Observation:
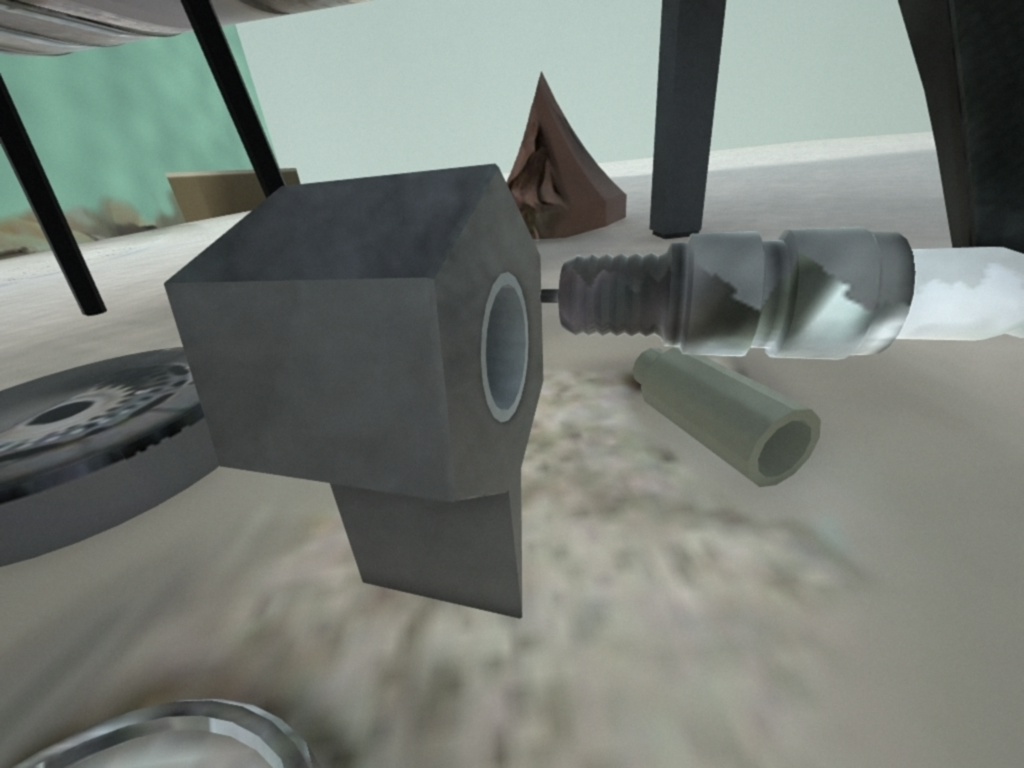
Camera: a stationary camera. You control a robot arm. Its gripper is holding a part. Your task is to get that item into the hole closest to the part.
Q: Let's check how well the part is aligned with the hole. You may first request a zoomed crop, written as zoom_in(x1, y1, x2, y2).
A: zoom_in(360, 50, 980, 670)
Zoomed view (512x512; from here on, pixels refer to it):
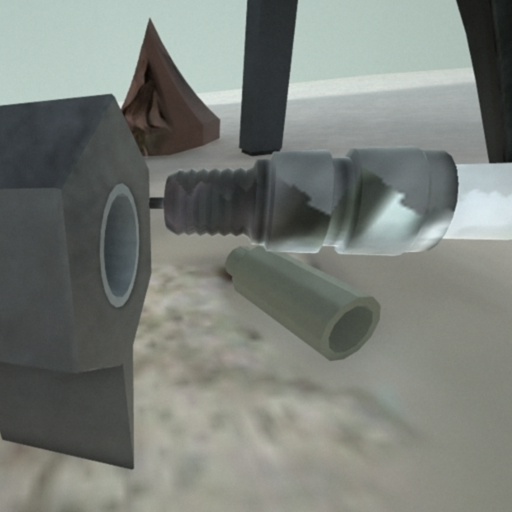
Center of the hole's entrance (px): (122, 246)
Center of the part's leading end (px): (147, 203)
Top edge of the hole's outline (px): (123, 193)
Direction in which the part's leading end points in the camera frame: [-0.95, -0.06, 0.30]
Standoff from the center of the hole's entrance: 5.1 mm
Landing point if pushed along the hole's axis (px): (124, 203)
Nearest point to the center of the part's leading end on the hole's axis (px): (145, 247)

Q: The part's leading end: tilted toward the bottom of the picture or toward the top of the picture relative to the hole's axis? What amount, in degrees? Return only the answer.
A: 0 degrees

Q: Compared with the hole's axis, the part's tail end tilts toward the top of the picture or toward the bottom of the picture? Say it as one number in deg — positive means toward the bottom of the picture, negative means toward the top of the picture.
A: 0
